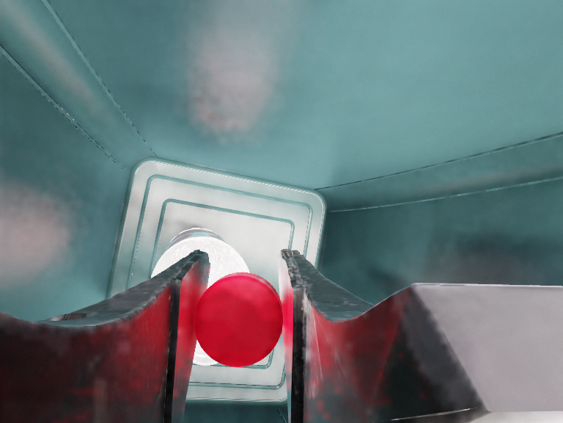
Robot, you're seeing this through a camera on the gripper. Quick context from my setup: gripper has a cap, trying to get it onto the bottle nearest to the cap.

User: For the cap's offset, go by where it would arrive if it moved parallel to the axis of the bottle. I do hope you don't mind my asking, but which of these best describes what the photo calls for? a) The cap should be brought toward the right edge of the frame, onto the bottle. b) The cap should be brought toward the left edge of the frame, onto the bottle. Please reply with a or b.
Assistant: b

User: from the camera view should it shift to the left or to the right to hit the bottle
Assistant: to the left

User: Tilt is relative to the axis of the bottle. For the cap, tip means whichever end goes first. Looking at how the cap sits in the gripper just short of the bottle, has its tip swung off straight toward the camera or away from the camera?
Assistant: Its tip has swung 9.5° away from the camera.

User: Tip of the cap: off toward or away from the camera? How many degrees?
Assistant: Away, 9.5°

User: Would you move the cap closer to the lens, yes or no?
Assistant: No

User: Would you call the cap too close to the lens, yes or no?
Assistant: Yes

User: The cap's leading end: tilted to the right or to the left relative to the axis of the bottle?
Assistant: right

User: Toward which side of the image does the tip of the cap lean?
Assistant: Right

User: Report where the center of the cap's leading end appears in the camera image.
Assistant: (241, 313)

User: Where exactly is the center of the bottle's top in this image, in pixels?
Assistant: (208, 335)

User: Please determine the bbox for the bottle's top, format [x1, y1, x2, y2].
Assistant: [177, 305, 238, 365]

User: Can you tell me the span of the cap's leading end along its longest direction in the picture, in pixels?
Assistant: 85 px

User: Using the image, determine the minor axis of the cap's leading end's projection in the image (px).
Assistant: 82 px

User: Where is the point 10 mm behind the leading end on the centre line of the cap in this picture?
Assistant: (239, 319)

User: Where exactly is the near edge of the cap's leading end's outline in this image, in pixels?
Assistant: (230, 273)

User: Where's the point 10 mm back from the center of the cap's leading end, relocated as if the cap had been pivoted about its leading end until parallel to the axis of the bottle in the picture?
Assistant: (245, 322)

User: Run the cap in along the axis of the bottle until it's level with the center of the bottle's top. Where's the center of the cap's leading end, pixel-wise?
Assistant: (237, 305)
